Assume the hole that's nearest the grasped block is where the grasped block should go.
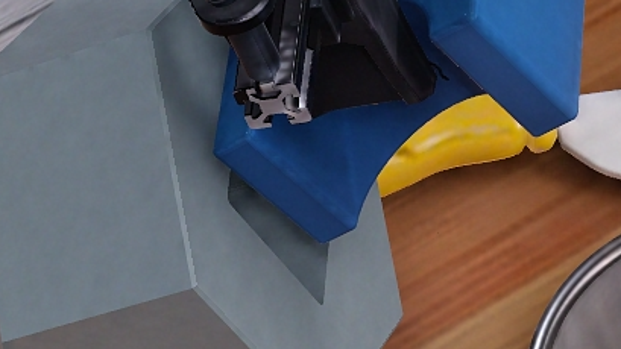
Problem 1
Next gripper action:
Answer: Swing the grasped block's rear end 8° down in the image and 8° away from the camera, pivoting on its leading end. Roll it 3° counterclockwise, as seen from its rear end. Move the grasped block 0.007 m down in the image and 0.005 m away from the camera. Then slide it straight in.
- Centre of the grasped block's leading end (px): (274, 140)
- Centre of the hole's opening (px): (283, 179)
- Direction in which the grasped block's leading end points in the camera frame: [-0.73, 0.36, 0.58]
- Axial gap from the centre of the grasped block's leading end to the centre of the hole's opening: 0.003 m
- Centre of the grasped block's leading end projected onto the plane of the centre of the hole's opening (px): (259, 145)
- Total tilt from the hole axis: 11°
